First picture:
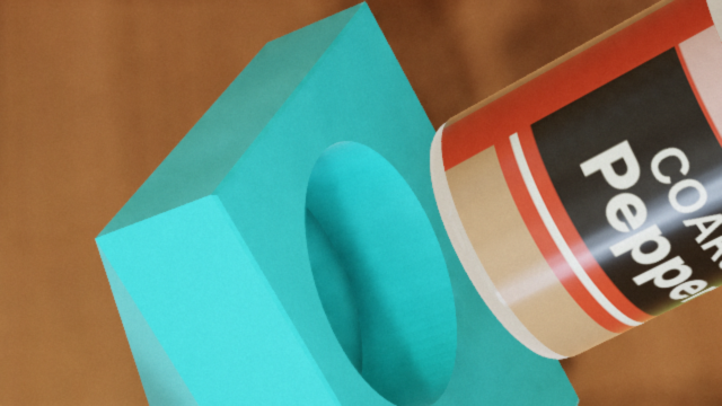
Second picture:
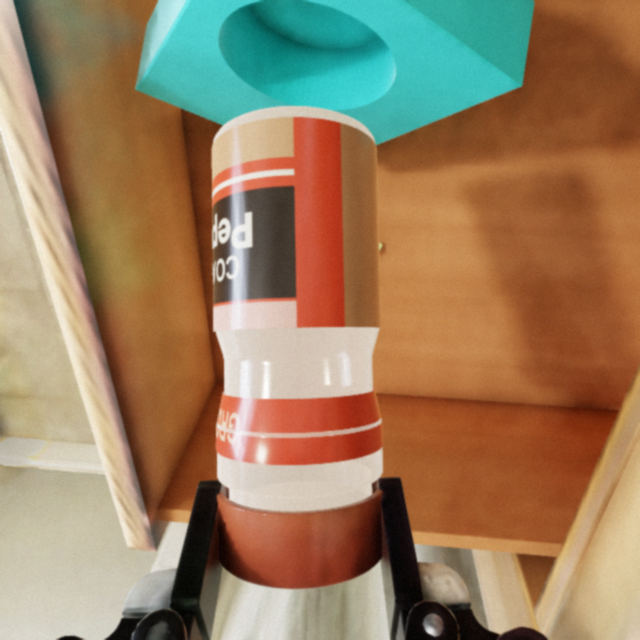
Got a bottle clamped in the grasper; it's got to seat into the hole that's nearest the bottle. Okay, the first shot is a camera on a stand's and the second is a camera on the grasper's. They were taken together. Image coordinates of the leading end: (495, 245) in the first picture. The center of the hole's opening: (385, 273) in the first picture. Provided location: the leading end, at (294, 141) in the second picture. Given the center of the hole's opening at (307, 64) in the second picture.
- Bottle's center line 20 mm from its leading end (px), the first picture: (581, 200)
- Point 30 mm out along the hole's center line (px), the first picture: (512, 231)
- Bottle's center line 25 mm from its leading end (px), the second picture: (296, 217)
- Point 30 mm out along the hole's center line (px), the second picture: (292, 154)
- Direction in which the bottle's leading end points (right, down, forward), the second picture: [-0.02, -1.00, 0.05]
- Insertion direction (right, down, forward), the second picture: [0.16, -0.99, 0.04]
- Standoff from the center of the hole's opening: 2.48 cm
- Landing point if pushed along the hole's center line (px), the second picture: (306, 68)
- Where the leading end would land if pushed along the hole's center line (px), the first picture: (391, 279)
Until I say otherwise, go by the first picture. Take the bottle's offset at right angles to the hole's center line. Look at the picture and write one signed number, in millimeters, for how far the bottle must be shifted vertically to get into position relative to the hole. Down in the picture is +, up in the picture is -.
-1.5 mm
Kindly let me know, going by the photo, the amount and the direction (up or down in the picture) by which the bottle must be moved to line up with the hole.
Up, 1.5 mm
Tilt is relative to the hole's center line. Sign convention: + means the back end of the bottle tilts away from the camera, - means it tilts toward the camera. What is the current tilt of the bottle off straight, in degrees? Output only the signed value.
+5
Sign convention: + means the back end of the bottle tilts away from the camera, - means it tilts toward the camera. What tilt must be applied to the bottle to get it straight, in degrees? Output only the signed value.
-5
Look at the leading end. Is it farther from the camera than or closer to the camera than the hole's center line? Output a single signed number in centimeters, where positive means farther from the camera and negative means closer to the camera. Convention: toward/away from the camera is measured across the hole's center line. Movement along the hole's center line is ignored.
0.19
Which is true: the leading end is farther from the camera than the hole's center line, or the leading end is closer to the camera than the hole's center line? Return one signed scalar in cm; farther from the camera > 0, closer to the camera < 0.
0.19
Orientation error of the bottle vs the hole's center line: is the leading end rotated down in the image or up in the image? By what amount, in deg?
9° down
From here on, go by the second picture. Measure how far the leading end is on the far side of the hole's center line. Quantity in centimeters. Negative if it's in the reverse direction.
0.24
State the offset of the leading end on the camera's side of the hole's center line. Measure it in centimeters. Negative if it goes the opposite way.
-0.24
